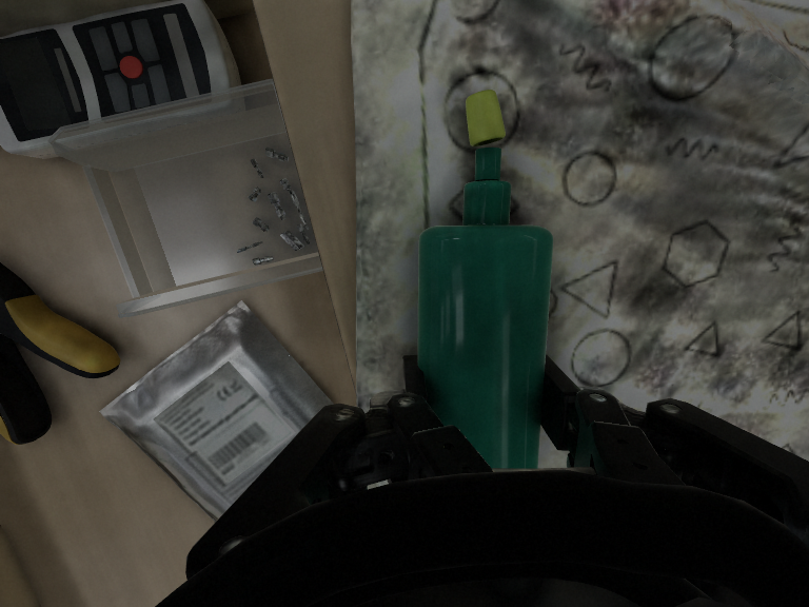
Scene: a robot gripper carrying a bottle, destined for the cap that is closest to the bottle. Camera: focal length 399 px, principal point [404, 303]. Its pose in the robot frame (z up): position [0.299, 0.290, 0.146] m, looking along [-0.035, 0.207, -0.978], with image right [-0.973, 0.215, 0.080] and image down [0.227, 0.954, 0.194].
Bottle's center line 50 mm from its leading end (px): [483, 294]
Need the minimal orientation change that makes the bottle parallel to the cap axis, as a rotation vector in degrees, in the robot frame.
[0, 0, 12]
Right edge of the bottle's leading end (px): [501, 149]
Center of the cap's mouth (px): [488, 141]
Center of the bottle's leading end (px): [488, 149]
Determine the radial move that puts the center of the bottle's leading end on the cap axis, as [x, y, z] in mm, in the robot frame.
[0.6, 0.0, 2.8]
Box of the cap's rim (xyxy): [473, 137, 502, 145]
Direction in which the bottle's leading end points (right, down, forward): [0.00, -0.98, -0.19]
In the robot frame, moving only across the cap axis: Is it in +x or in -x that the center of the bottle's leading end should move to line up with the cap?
+x
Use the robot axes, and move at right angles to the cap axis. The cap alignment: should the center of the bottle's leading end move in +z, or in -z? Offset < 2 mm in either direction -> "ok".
+z
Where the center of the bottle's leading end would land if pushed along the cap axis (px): [487, 143]
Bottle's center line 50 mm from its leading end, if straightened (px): [511, 291]
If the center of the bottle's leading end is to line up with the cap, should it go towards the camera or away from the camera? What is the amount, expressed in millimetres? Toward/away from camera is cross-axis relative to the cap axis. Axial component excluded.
Can't tell exactly from this view: probably between 8.0 mm towards and 4.0 mm away. I'd look again from closer, or from another side.
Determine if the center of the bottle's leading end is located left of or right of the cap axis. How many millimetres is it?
Left, 0.3 mm
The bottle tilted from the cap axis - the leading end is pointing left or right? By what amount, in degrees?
Right, 12°
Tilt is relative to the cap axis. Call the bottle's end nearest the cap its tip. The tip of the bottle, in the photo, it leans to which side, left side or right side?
right
